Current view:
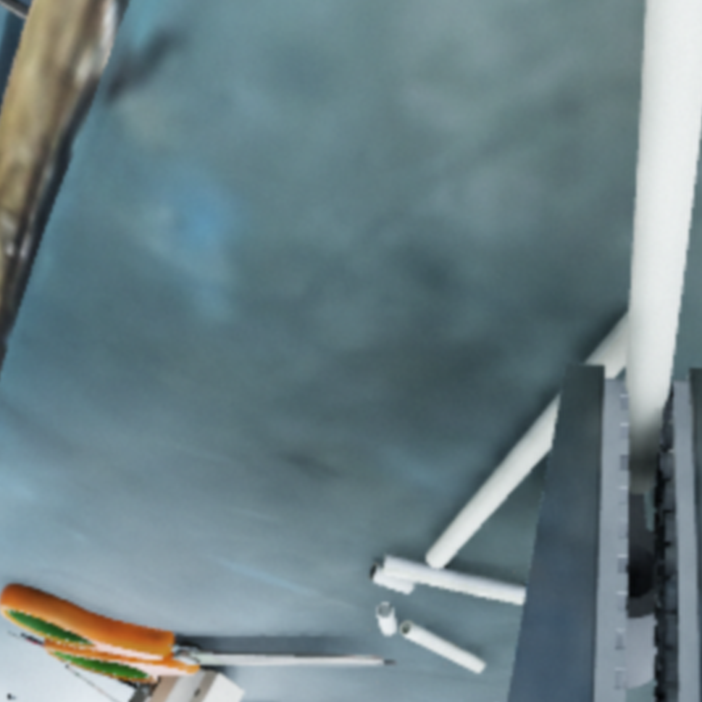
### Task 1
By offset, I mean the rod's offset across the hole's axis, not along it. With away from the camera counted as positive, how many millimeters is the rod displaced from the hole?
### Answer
4 mm
